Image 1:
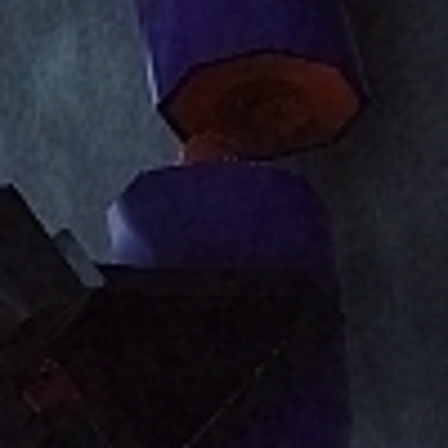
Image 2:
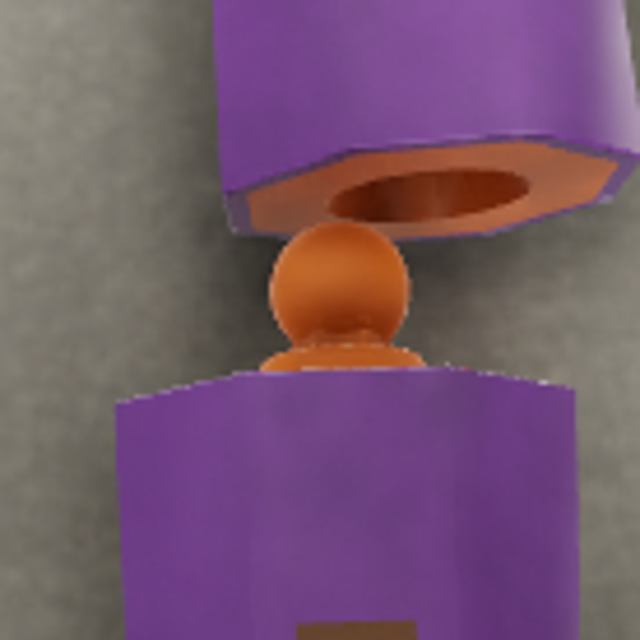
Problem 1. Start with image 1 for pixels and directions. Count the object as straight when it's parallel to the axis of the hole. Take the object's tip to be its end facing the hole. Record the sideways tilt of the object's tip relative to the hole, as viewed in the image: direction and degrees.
Right, 5°
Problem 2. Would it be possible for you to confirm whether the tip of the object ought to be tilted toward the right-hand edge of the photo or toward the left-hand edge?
It ought to be tilted toward the left-hand edge.
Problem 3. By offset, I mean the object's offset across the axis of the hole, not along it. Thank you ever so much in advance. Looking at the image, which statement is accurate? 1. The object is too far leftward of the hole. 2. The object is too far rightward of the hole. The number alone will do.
1
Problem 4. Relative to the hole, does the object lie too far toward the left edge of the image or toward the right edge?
It lies too far toward the left edge.
